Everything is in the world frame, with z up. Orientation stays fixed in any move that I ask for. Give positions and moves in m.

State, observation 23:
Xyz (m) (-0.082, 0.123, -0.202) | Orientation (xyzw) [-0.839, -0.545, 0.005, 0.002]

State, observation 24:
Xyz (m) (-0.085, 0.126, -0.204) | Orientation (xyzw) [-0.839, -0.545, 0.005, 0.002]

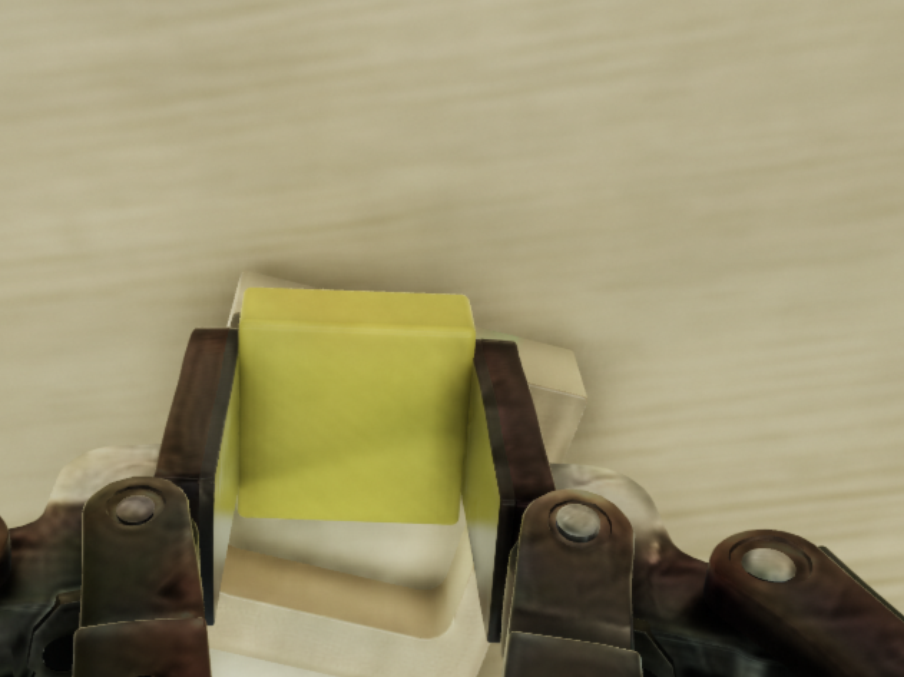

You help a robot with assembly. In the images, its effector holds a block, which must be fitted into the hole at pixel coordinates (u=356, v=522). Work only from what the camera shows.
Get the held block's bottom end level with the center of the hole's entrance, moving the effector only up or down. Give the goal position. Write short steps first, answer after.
Now at (-0.085, 0.126, -0.204)
Move by (0.000, 0.000, -0.003)
x: -0.085 + 0.000 = -0.085
y: 0.126 + 0.000 = 0.126
z: -0.204 - 0.003 = -0.207
Final answer: (-0.085, 0.126, -0.207)
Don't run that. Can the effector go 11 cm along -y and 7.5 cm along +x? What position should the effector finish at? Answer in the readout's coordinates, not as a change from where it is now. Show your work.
Now at (-0.085, 0.126, -0.204)
Move by (0.075, -0.110, 0.000)
x: -0.085 + 0.075 = -0.010
y: 0.126 - 0.110 = 0.016
z: -0.204 + 0.000 = -0.204
Final answer: (-0.010, 0.016, -0.204)
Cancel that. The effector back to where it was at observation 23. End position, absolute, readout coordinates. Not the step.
(-0.082, 0.123, -0.202)
